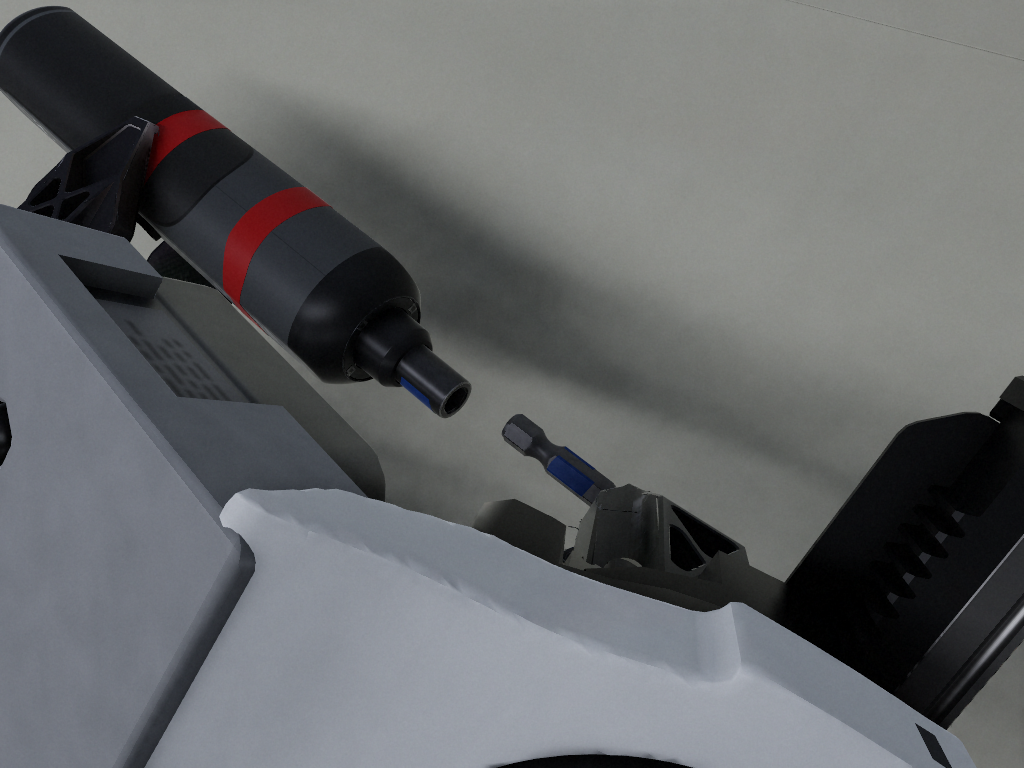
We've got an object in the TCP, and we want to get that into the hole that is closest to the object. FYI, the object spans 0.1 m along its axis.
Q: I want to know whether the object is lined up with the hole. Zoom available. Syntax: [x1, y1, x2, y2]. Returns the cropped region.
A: [390, 290, 630, 530]
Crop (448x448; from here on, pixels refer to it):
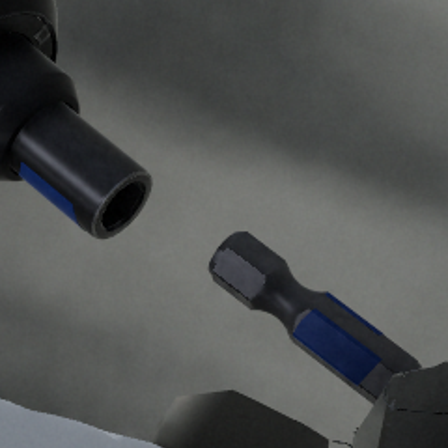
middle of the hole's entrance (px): [123, 206]
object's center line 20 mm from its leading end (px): [360, 356]
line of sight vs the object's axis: 75°
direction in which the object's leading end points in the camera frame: [-0.77, -0.57, 0.28]
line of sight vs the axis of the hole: 65°
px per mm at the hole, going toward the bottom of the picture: 8.4

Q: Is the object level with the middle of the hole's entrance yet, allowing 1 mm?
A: no
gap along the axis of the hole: 14.7 mm
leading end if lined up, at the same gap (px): [211, 279]
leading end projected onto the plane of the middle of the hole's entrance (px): [132, 177]

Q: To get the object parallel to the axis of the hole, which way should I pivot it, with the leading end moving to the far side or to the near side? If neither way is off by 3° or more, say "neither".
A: far side

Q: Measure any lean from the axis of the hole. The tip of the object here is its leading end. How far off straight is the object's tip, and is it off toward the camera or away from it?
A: 6°, toward the camera

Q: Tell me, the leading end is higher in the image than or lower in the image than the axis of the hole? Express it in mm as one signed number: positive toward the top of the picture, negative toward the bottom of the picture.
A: 3.4

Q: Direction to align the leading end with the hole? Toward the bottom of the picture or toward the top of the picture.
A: down

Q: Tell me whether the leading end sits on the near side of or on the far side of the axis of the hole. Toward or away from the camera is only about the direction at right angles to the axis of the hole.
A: near side

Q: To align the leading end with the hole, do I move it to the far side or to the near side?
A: far side
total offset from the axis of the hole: 4.6 mm
